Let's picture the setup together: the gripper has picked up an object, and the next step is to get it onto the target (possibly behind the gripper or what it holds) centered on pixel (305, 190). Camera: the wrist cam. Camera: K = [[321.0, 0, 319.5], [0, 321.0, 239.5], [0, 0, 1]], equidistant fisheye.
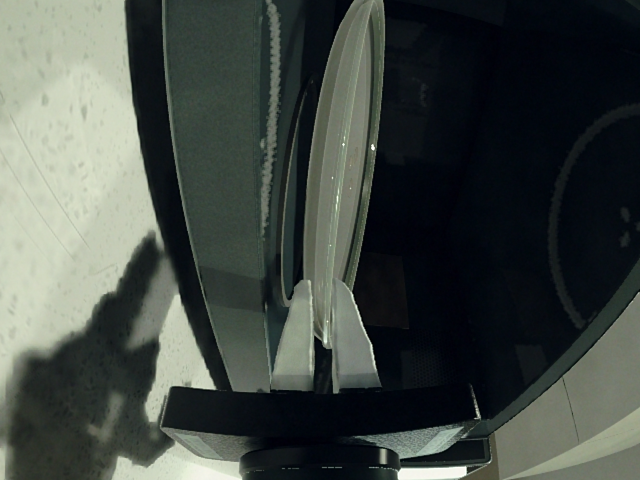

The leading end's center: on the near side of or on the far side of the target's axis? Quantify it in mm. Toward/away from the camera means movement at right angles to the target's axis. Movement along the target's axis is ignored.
Unclear from this view: somewhere between 1 mm to the near side and 27 mm to the far side. A closer look or another angle would help.
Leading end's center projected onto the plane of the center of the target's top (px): x=310, y=163
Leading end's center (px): x=345, y=167
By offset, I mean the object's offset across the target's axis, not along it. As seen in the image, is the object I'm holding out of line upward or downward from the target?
upward
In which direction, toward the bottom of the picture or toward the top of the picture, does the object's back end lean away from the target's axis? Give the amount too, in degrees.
1° down
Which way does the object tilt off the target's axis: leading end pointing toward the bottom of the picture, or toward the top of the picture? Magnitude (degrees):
1° up
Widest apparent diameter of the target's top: 237 px
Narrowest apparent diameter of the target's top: 30 px
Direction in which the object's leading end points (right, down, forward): [-0.97, -0.16, 0.17]
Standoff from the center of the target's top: 29 mm
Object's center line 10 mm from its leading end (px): x=357, y=169
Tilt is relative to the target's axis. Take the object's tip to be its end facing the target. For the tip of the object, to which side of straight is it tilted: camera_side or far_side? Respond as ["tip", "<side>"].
["tip", "far_side"]
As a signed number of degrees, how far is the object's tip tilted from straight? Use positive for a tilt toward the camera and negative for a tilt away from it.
-7°
